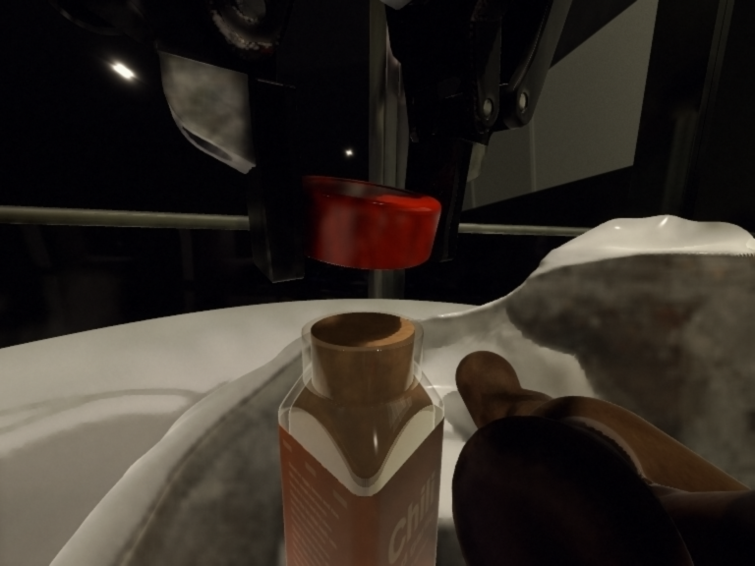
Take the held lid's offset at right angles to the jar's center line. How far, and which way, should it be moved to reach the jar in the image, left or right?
1.5 mm right
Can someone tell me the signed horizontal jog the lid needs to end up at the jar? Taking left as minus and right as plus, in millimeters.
+1.5 mm
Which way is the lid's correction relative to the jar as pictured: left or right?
Right
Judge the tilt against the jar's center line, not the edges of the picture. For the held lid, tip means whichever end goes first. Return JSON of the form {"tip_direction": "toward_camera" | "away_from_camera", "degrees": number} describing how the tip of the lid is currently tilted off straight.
{"tip_direction": "away_from_camera", "degrees": 17}
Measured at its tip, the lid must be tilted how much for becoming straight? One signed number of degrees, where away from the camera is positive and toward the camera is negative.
-17°
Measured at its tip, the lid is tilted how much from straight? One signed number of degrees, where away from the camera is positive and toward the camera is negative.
+17°
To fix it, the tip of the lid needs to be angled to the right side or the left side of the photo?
It needs to be angled to the right side.
